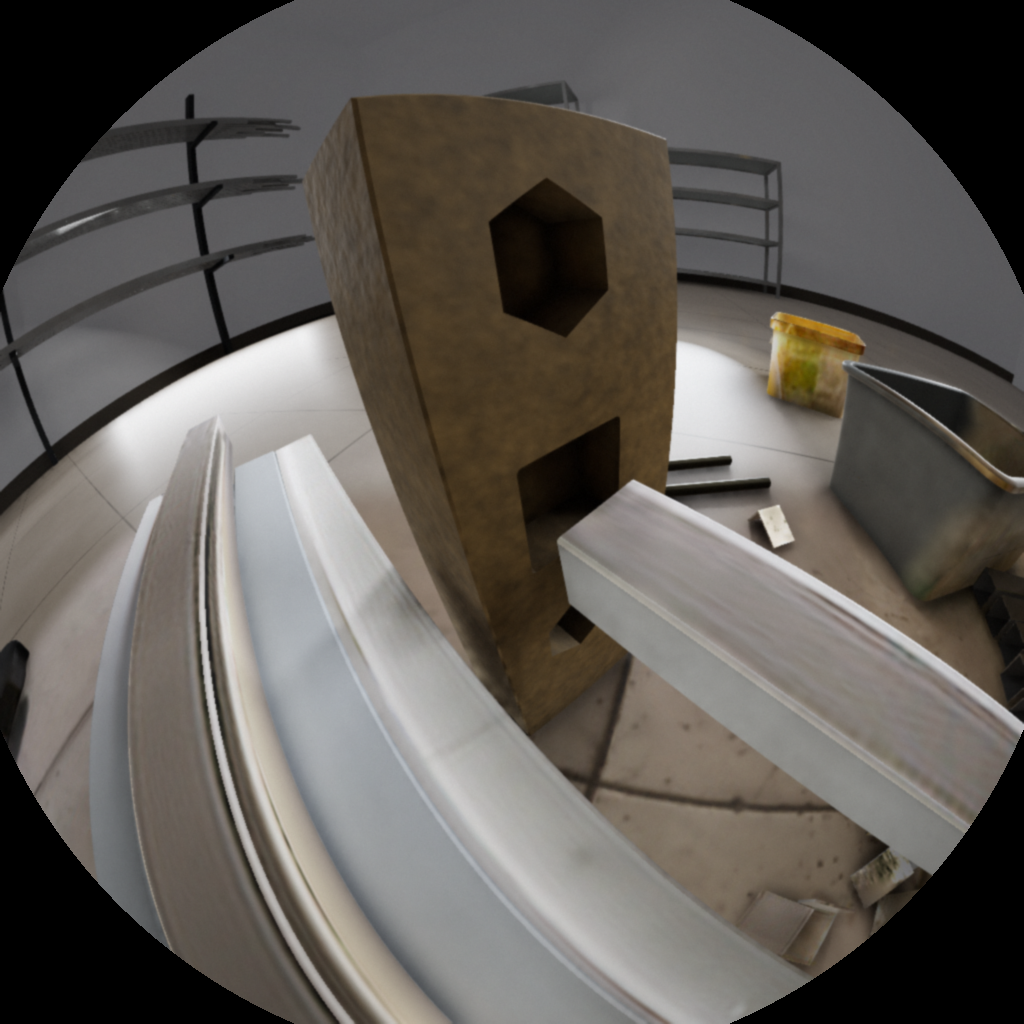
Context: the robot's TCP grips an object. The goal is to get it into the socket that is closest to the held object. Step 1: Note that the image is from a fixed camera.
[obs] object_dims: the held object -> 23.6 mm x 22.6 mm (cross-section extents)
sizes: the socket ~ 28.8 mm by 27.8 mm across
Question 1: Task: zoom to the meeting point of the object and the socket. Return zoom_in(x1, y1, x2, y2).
zoom_in(400, 210, 940, 750)
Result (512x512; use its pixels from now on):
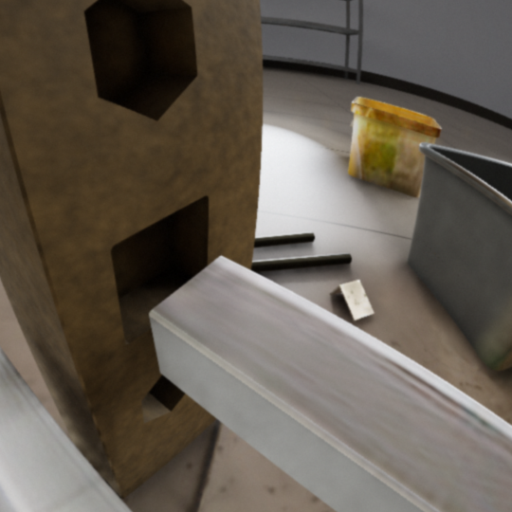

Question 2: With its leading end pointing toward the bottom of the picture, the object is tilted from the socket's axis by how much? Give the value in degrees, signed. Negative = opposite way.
0.3

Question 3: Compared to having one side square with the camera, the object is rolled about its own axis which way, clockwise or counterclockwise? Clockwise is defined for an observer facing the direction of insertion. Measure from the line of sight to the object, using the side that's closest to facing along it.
Clockwise

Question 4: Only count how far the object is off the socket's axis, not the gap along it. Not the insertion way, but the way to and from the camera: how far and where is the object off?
8.4 mm too far from the camera

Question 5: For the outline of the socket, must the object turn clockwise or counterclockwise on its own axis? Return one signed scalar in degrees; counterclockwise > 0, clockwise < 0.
-4.7
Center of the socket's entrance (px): (167, 271)
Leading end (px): (191, 316)
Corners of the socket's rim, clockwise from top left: (110, 247), (208, 194), (206, 287), (125, 346)
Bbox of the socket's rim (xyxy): [110, 194, 208, 346]
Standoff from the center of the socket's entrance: 6.9 mm
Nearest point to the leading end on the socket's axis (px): (190, 284)
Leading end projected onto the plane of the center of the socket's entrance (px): (170, 303)
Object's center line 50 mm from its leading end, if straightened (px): (375, 441)
